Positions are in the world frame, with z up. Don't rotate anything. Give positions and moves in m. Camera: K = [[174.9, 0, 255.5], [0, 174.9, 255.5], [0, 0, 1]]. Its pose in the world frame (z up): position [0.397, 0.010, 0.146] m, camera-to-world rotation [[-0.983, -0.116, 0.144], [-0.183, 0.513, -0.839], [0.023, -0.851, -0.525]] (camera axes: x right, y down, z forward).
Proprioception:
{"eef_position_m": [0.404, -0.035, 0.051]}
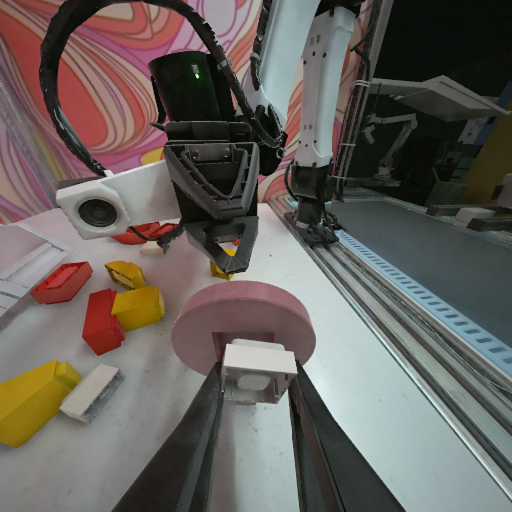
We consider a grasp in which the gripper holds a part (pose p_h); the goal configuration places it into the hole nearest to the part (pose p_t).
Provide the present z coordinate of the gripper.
0.051
